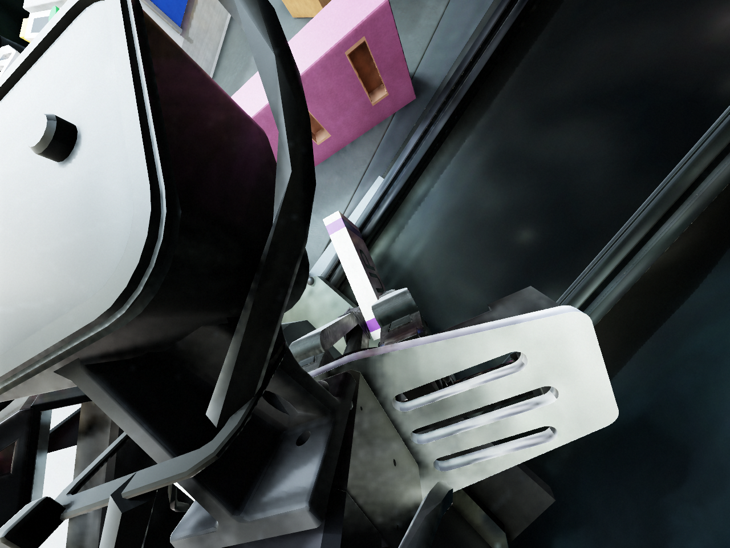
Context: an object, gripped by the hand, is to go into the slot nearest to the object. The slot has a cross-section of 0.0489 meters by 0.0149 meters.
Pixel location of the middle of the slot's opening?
(307, 123)
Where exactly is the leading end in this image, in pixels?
(342, 223)
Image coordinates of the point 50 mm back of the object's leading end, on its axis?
(365, 277)
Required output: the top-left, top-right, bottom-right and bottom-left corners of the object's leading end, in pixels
(322, 219), (338, 210), (358, 227), (345, 234)
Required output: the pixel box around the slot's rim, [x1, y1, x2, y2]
[282, 97, 329, 143]
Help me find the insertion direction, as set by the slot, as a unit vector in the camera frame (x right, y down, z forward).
[-0.32, -0.93, 0.20]
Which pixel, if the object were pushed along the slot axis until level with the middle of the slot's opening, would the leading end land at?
(310, 129)
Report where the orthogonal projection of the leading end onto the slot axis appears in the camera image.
(340, 220)
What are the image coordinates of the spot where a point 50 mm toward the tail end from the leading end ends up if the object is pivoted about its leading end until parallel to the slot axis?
(360, 279)
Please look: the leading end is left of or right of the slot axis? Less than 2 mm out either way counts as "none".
none
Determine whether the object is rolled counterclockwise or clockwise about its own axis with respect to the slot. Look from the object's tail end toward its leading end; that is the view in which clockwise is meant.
clockwise
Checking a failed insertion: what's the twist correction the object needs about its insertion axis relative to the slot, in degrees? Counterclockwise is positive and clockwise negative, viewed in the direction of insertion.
8°
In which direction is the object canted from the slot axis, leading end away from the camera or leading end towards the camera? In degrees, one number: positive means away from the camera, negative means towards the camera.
-1
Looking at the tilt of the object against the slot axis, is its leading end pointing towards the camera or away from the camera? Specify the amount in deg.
towards, 1°
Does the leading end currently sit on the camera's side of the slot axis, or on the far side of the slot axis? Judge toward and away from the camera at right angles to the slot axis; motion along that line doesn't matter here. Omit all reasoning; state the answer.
far side
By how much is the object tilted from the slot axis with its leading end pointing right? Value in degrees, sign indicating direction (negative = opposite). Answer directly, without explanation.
-5
